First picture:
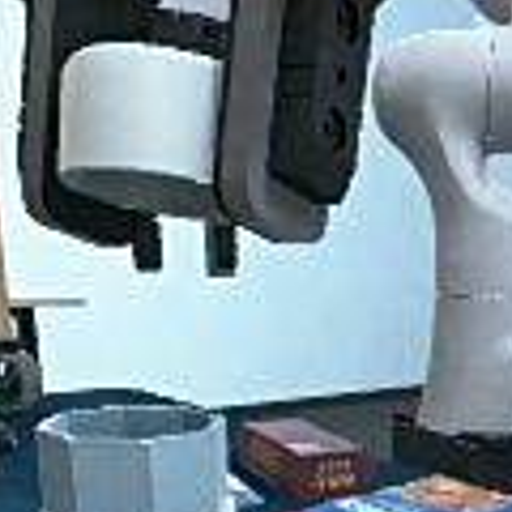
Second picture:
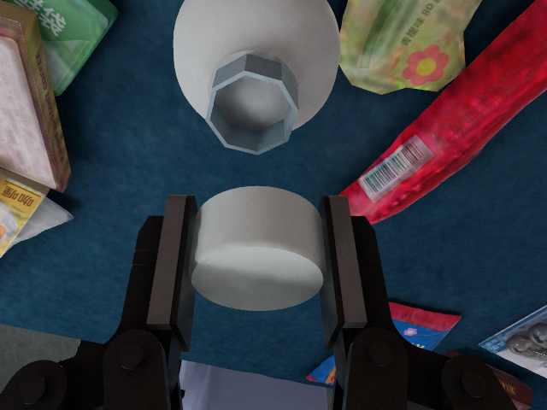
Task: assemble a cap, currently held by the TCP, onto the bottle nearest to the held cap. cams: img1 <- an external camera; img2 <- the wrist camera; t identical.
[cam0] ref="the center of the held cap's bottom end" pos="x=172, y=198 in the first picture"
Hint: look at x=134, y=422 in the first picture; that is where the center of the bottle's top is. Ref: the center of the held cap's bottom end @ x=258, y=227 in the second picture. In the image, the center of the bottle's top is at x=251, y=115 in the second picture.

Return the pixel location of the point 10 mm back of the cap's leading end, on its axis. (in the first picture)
x=175, y=135
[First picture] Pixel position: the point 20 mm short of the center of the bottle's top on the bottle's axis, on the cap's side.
x=124, y=296
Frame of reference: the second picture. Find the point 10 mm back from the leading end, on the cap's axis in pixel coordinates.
x=258, y=257
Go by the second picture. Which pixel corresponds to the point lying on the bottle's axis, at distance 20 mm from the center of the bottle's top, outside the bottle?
x=248, y=149
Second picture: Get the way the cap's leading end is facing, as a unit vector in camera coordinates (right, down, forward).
[0.00, -0.78, 0.63]
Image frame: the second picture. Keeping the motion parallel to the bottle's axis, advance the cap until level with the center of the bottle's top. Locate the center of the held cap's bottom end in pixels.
x=262, y=157
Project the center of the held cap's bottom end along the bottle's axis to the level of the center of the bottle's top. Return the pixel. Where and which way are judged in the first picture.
x=184, y=405
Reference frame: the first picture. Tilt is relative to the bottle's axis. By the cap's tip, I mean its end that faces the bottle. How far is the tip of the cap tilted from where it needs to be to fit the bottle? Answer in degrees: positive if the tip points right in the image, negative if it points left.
-7°
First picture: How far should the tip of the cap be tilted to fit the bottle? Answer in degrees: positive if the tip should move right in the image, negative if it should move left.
+7°
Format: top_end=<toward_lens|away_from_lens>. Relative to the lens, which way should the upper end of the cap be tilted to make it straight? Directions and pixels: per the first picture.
top_end=toward_lens
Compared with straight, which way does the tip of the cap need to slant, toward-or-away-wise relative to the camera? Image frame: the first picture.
Away from the camera
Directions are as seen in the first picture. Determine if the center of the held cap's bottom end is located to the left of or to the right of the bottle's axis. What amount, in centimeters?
0.86 cm right
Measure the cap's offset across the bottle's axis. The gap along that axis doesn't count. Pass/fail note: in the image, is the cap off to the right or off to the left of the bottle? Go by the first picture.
Off to the right
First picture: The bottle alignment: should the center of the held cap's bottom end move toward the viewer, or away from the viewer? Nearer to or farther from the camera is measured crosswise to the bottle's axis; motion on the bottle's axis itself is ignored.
toward
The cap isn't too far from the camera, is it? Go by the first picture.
Yes, it is.
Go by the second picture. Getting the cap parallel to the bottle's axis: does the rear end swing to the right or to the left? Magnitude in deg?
1 degree left
